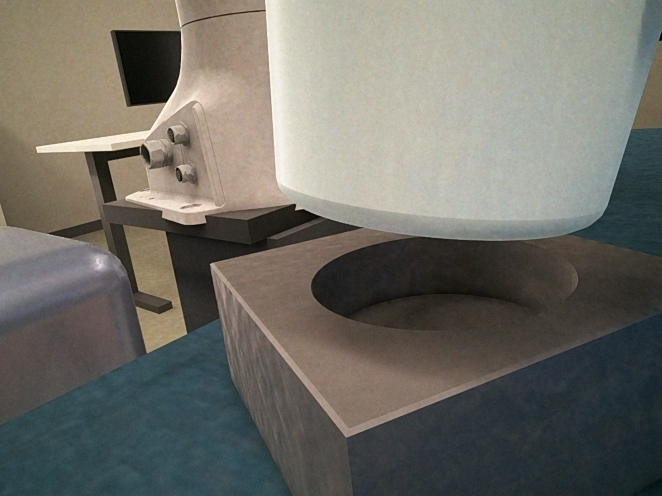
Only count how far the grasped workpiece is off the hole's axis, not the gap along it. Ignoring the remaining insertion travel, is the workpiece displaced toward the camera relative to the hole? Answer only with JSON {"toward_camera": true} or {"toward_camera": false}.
{"toward_camera": true}
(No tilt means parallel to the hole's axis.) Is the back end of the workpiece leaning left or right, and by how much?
Right, 9°
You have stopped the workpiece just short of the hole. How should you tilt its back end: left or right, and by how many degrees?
Left, 9°
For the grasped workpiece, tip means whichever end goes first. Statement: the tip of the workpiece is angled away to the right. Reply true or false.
false
